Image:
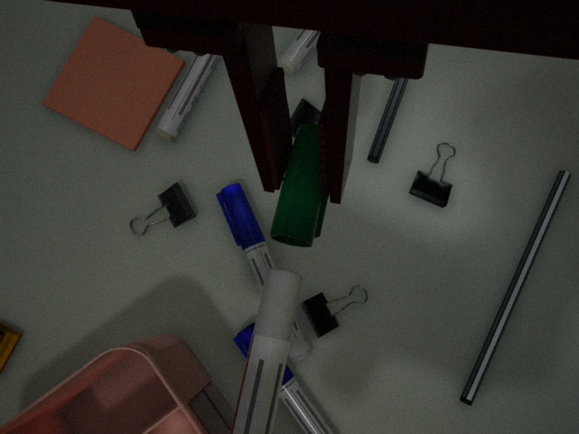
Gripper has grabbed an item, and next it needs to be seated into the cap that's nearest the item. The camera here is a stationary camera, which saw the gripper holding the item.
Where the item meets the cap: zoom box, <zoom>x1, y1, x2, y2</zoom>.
<zoom>220, 204, 450, 434</zoom>
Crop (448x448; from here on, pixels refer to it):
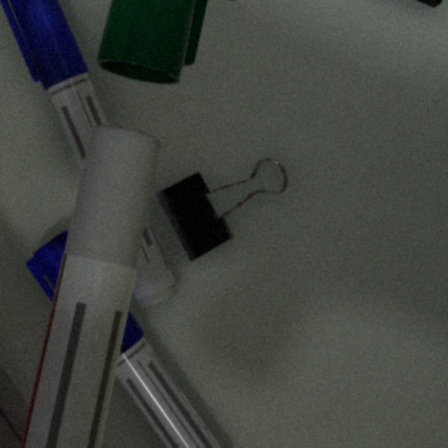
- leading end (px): [127, 132]
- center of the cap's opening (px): [137, 72]
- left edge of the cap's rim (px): [100, 63]
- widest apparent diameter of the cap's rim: 77 px
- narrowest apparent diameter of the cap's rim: 15 px
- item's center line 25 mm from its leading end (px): [98, 267]
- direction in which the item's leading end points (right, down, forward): [0.21, -0.95, 0.24]
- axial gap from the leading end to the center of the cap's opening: 11 mm
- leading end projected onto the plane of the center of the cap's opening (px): [140, 75]
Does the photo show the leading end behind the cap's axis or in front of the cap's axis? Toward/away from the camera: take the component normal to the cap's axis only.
behind
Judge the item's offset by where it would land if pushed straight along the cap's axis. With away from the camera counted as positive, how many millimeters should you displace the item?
-2 mm
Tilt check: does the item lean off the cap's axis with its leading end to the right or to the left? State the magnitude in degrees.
0.7° left
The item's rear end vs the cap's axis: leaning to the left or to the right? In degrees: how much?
0.7° right
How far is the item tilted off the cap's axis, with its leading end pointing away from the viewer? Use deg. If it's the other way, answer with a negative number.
0.2
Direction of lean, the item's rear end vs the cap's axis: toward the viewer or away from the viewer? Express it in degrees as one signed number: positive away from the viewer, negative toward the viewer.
-0.2
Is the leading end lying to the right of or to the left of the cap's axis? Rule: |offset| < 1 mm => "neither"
neither
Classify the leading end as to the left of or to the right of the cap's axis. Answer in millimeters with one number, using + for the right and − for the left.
1
